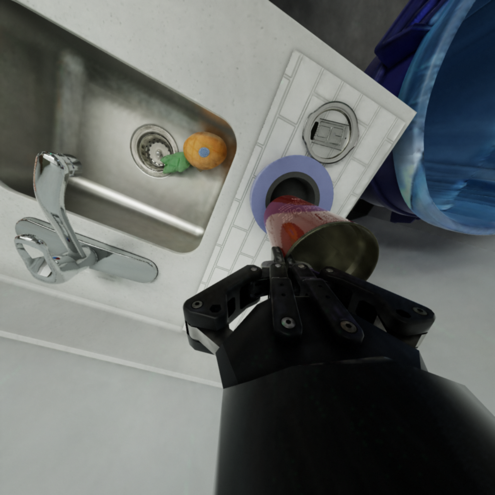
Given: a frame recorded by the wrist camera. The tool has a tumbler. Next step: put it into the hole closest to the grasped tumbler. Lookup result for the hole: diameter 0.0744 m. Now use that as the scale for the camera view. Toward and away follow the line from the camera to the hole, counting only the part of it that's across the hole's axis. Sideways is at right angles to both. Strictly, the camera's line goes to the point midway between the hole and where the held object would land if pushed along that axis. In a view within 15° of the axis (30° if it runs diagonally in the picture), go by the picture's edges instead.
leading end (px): (284, 217)
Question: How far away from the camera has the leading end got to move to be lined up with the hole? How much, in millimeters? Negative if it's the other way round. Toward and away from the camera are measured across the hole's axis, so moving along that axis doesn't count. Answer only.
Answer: 2.5
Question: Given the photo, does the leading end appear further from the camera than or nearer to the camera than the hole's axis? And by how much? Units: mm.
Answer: 2.5 mm nearer
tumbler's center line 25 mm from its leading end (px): (289, 222)
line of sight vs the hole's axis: 18°
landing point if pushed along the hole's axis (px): (282, 214)
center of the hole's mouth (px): (292, 201)
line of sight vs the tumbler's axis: 26°
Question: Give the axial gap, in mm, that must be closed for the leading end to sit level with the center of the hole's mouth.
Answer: Unclear at this size: roughly 0 to 29 mm. A closer look would help.
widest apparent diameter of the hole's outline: 48 px
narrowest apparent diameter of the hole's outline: 43 px
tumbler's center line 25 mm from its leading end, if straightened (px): (289, 220)
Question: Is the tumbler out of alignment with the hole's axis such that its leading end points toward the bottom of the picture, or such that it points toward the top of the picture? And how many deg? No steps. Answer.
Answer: 5° up
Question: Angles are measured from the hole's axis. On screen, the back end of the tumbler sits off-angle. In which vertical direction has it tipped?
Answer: Down
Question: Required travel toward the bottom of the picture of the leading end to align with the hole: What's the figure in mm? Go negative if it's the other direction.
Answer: -26.8
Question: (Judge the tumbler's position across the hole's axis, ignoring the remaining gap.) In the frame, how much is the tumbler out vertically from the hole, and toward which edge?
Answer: 26.8 mm, toward the bottom edge
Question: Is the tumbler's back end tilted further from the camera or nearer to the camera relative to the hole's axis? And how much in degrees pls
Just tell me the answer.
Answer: 6° further
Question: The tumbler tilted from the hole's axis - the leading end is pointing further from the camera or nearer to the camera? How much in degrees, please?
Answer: 6° nearer
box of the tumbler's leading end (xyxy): [263, 194, 306, 236]
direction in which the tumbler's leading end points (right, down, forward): [-0.10, -0.48, 0.87]
